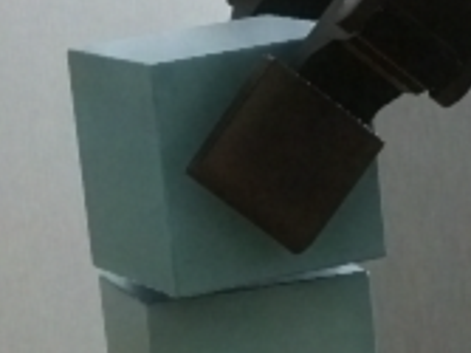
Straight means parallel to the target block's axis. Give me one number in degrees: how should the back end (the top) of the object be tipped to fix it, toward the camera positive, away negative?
-2°
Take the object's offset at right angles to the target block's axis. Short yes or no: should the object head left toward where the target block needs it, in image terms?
Yes
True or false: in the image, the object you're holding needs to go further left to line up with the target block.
True
